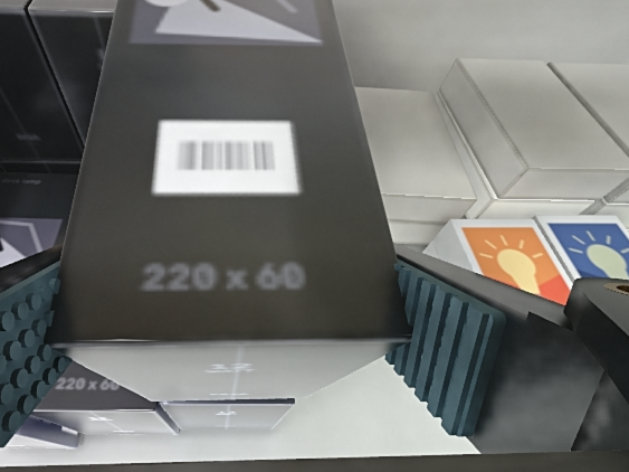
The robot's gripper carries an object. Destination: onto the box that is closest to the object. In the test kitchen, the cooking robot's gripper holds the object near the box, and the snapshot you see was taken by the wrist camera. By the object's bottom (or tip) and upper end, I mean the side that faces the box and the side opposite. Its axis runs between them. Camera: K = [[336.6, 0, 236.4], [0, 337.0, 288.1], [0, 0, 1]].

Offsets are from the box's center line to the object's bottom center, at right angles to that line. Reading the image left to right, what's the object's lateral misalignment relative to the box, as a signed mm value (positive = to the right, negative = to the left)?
-1 mm
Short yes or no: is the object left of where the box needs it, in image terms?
Yes
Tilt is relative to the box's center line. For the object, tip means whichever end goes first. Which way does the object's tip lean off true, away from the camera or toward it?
Away
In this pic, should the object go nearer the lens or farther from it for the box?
Farther
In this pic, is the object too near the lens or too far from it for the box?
Too near
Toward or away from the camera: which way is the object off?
Toward the camera
